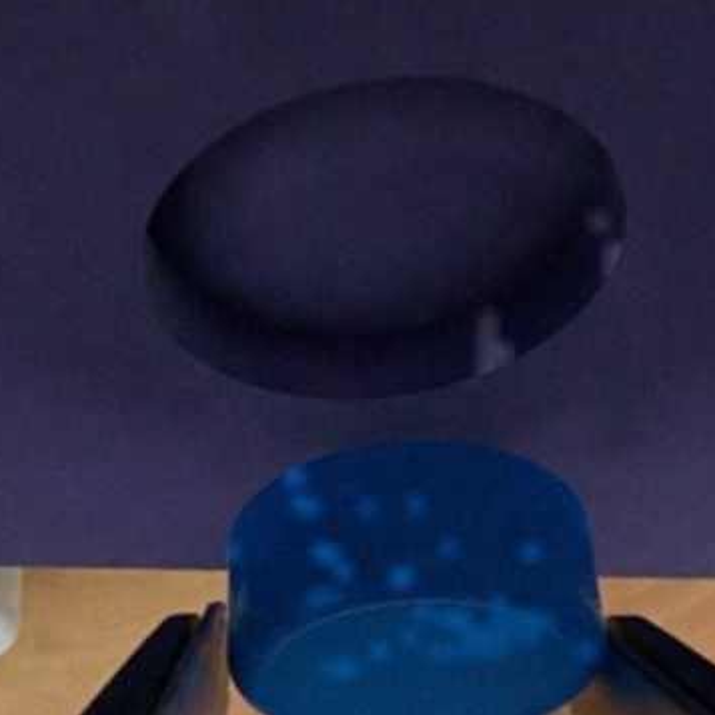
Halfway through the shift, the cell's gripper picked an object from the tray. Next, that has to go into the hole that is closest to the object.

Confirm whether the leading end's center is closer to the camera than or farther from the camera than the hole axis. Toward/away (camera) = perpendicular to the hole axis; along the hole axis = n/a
Farther
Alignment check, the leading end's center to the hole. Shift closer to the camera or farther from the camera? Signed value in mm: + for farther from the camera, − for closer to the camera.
-19
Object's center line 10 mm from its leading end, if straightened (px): [423, 663]
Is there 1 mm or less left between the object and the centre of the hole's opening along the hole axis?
No
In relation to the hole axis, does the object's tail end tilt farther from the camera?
No
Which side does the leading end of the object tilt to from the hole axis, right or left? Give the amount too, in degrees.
Right, 3°
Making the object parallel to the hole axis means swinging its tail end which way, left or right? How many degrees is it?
Right, 3°
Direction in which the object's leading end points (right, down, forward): [-0.02, -0.81, 0.59]
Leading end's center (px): [407, 551]
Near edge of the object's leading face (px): [392, 440]
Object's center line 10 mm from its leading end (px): [415, 657]
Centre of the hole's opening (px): [384, 268]
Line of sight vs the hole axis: 51°
